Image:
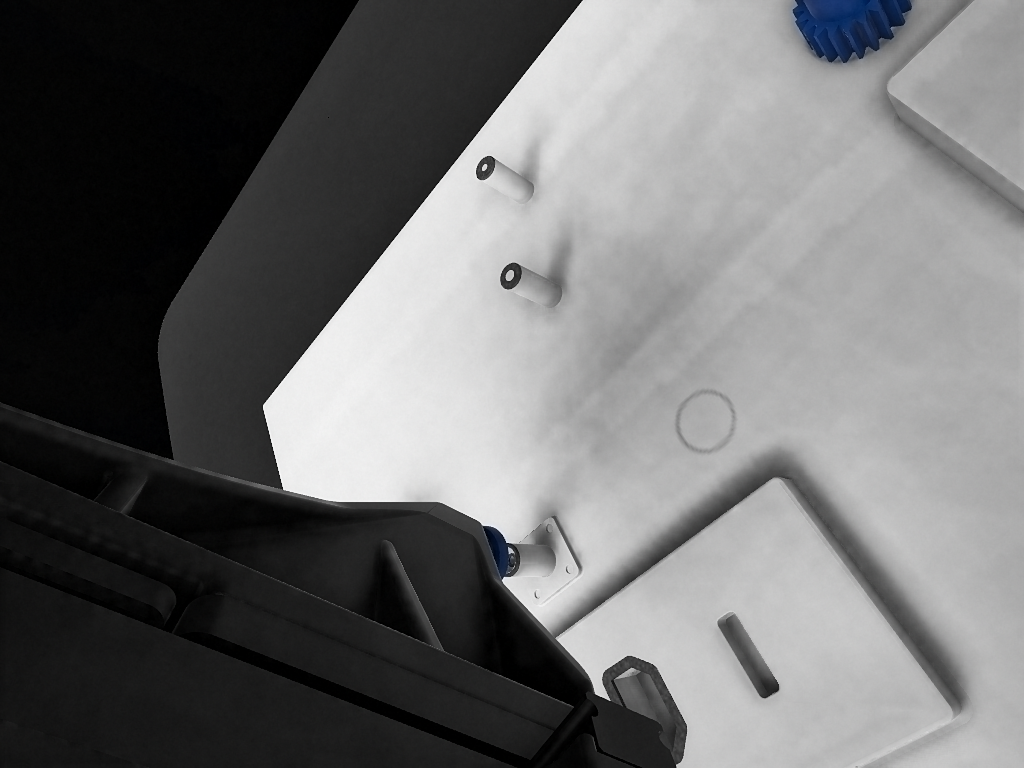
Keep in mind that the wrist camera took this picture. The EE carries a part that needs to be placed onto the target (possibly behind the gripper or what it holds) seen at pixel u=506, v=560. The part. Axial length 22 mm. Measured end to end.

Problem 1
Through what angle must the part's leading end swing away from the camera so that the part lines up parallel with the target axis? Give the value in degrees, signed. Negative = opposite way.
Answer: 0
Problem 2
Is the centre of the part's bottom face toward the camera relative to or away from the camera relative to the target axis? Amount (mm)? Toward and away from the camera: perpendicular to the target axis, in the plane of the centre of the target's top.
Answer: toward, 4.6 mm
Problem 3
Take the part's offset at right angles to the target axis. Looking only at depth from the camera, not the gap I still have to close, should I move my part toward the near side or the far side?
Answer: Toward the far side.
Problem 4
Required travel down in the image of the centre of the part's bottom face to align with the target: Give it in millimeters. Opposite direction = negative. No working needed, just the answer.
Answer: 0.4
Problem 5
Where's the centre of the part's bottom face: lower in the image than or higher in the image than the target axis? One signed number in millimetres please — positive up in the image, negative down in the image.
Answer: 0.4
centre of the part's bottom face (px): (487, 557)
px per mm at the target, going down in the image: 4.1
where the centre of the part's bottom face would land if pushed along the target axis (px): (519, 558)
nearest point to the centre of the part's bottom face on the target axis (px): (473, 559)
